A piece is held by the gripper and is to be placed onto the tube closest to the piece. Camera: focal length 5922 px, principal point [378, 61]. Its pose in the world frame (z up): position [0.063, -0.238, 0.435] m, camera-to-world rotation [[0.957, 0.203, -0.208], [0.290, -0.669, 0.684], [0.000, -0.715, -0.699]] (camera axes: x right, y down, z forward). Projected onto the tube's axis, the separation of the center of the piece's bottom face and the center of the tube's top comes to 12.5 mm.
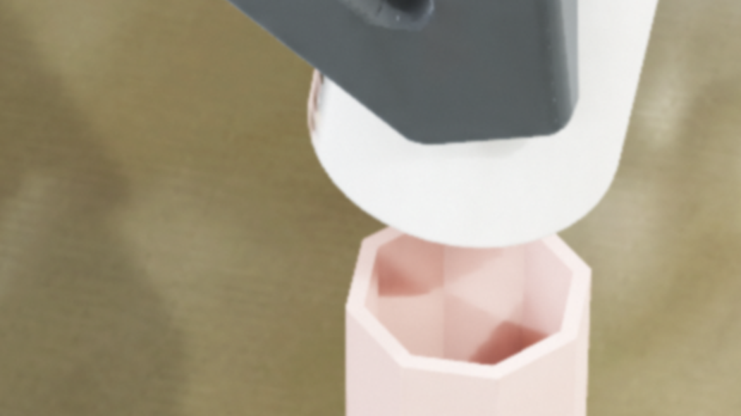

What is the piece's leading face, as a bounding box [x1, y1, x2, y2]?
[306, 21, 618, 251]
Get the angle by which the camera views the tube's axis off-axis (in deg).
43
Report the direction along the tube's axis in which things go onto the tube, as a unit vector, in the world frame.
[0.00, 0.00, -1.00]
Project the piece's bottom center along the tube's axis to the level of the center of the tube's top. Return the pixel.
[461, 239]
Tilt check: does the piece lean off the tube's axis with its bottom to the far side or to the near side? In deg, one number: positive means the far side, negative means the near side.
1
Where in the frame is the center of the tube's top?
[469, 288]
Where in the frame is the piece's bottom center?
[462, 134]
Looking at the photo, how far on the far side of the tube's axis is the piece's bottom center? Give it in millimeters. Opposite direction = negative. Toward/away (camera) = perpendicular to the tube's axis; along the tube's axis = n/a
5.7
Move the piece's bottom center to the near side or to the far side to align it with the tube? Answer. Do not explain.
Near side
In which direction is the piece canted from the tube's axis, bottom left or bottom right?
Left
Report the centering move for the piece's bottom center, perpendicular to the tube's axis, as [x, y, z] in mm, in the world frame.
[2.2, -5.3, 0.0]
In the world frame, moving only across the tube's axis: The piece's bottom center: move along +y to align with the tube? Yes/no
No
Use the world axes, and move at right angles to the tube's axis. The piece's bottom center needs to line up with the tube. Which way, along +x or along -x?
+x
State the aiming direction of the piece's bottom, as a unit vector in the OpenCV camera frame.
[-0.13, 0.69, 0.71]
